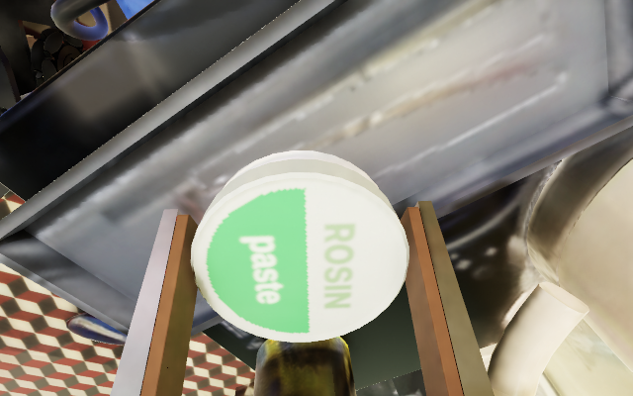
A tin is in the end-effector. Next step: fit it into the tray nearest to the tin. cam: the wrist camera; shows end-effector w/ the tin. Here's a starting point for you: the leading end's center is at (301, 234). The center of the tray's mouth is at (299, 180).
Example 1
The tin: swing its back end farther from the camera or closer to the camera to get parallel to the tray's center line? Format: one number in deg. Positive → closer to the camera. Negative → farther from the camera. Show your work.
If it were straight, the tin would be seen about 40° from end-on
It's seen about 35° from end-on
Its back end leans 40 - 35 = 5° closer to the camera, so its leading end points farther from the camera
Answer: -5

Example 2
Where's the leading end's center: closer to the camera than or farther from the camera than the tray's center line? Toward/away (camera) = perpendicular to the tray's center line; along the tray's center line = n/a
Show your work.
Leading end at (301, 234), tray at (299, 180)
Gap along the axis ≈ 23.1 mm
Pushed straight in, it lands at (300, 196)
Its miss has a component of 15.9 px farther from the camera
Scale that way ≈ 2.22 px/mm
Offset = 15.9 / 2.22 = 7.2 mm
Answer: farther

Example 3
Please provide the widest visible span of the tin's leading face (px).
178 px

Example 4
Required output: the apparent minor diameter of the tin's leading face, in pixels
147 px

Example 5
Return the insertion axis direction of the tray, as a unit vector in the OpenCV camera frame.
[-0.07, -0.55, 0.83]

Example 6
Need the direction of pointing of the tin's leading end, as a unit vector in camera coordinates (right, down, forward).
[-0.04, -0.48, 0.88]

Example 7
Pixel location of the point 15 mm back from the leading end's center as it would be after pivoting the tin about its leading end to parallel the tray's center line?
(303, 268)
